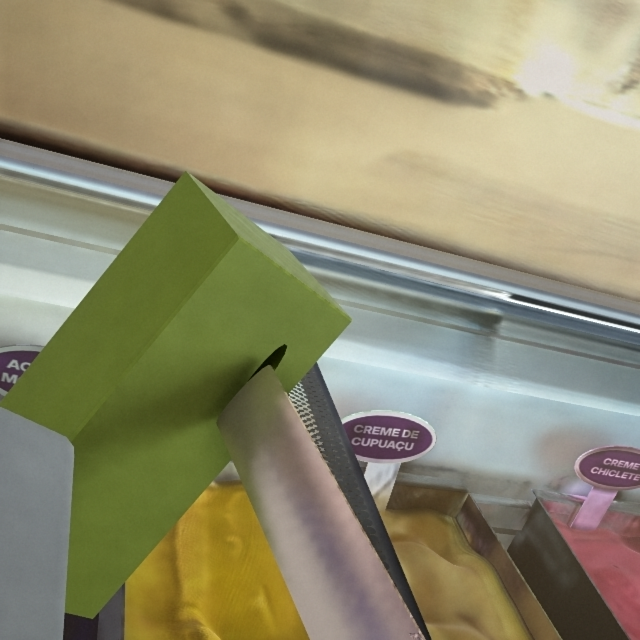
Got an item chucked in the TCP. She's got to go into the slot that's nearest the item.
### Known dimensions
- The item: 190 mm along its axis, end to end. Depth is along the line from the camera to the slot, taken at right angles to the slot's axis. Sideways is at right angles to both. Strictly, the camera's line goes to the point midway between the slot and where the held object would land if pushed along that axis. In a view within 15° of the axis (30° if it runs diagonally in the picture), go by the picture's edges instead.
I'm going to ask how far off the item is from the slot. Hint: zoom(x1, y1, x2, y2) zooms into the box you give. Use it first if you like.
zoom(70, 270, 440, 640)
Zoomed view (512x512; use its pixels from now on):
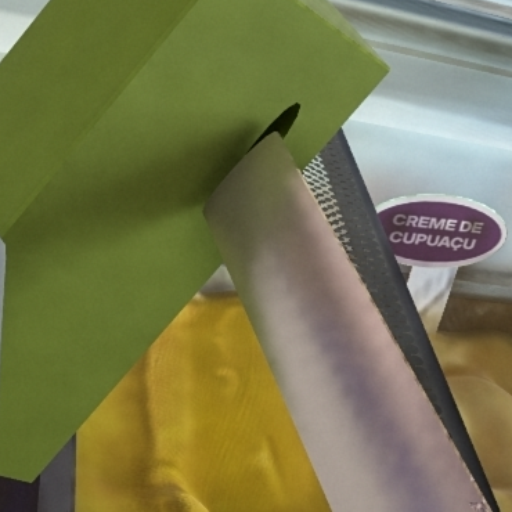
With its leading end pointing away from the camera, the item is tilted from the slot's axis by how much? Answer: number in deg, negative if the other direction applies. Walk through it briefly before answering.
If it were straight, the item would be seen about 40° from end-on
It's seen about 47° from end-on
Its tail end leans 47 - 40 = 7° farther from the camera, so its leading end points closer to the camera
Answer: -7
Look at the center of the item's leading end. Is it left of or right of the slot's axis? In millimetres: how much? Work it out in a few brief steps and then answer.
Leading end at (239, 172), slot at (262, 149)
Gap along the axis ≈ 2.4 mm
Pushed straight in, it lands at (234, 163)
Its miss has a component of 31.6 px left
Scale that way ≈ 7.0 px/mm
Offset = 31.6 / 7.0 = 4.5 mm
Answer: 4.5 mm left
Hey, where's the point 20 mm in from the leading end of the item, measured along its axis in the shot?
(290, 275)
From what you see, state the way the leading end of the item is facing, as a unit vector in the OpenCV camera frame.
[-0.40, -0.58, 0.71]
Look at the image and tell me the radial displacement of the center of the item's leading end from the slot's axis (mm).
4.5
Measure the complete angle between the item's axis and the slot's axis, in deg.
7
